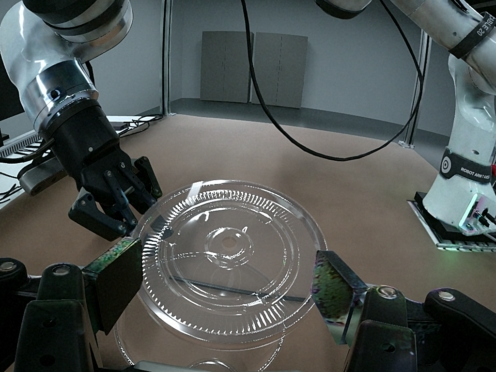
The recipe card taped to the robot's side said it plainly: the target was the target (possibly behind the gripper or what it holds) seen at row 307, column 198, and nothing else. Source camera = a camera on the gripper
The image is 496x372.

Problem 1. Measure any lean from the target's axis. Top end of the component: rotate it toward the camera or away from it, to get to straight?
Away
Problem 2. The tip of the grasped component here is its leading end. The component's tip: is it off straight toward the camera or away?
Away, by 12°.
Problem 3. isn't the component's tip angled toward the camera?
no
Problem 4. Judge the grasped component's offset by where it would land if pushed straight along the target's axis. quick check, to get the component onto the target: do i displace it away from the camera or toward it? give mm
toward the camera, 14.0 mm
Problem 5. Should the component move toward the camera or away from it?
toward
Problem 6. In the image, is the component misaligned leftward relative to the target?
No
